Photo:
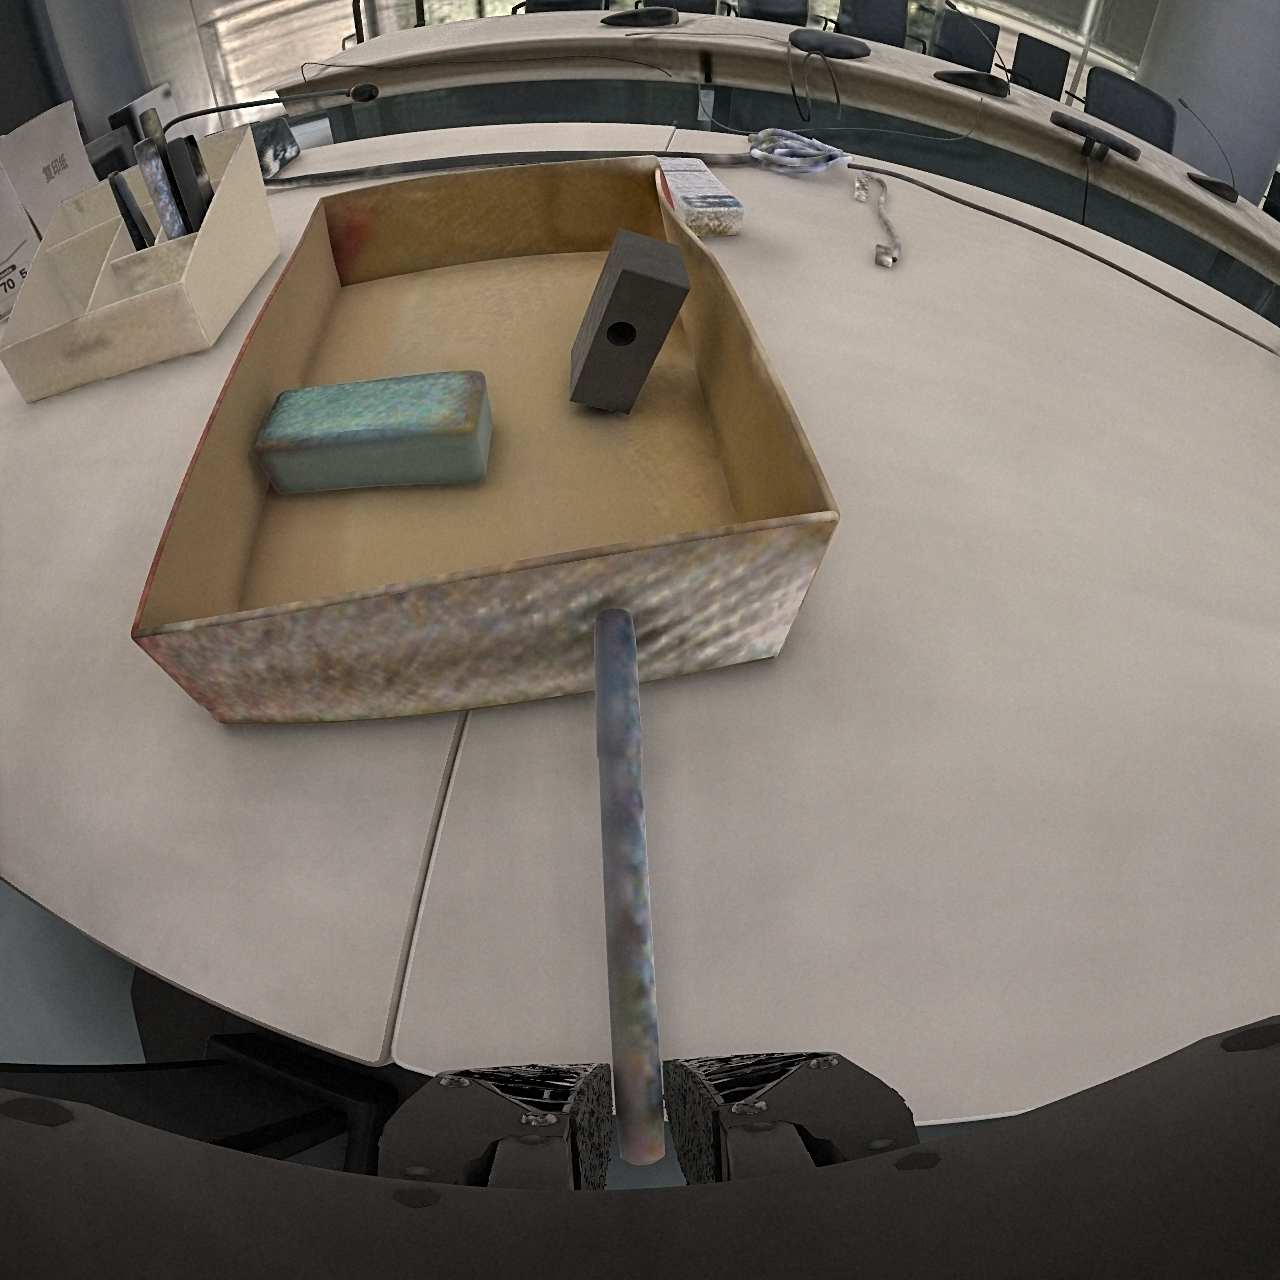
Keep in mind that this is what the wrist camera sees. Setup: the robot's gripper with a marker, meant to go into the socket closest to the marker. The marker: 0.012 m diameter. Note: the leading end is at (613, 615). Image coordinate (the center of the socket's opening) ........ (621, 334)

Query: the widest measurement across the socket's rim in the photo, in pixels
30 px

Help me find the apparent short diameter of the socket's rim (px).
24 px

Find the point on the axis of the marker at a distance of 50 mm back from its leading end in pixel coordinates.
(621, 781)

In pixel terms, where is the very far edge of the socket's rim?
(621, 346)

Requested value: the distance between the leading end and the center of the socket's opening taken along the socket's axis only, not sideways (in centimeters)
14.0 cm

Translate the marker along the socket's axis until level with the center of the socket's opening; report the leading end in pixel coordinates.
(604, 342)

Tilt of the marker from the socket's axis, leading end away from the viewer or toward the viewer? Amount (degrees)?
0°

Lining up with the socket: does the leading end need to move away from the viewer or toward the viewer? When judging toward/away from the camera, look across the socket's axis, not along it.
toward

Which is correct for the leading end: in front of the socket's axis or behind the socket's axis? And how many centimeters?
behind, 0.4 cm

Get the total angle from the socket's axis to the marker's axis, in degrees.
0°
